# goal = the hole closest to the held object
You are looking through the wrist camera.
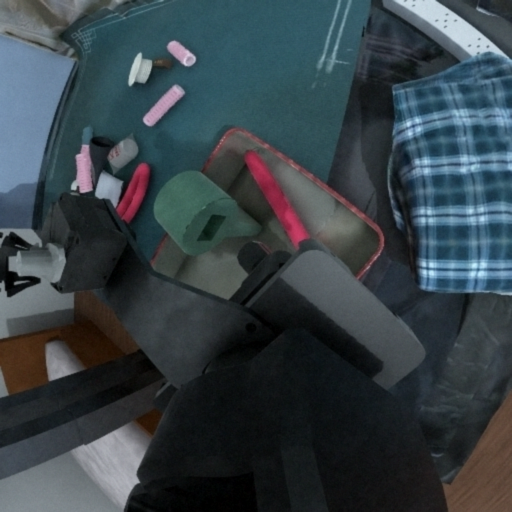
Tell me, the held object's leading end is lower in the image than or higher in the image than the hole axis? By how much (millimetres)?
7.7 mm higher
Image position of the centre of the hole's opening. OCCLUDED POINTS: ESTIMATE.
[211, 228]
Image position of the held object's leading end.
[246, 247]
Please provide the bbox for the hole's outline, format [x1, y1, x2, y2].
[196, 214, 226, 240]
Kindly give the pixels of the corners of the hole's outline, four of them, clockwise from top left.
[212, 214], [226, 216], [211, 240], [196, 240]
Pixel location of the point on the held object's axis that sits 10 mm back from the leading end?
[255, 257]
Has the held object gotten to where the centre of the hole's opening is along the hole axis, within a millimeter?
no
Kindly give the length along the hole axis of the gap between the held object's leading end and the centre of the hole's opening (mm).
33.6
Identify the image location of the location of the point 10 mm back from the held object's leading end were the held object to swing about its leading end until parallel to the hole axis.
[255, 256]
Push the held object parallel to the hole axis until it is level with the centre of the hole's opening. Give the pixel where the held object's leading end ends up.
[218, 221]
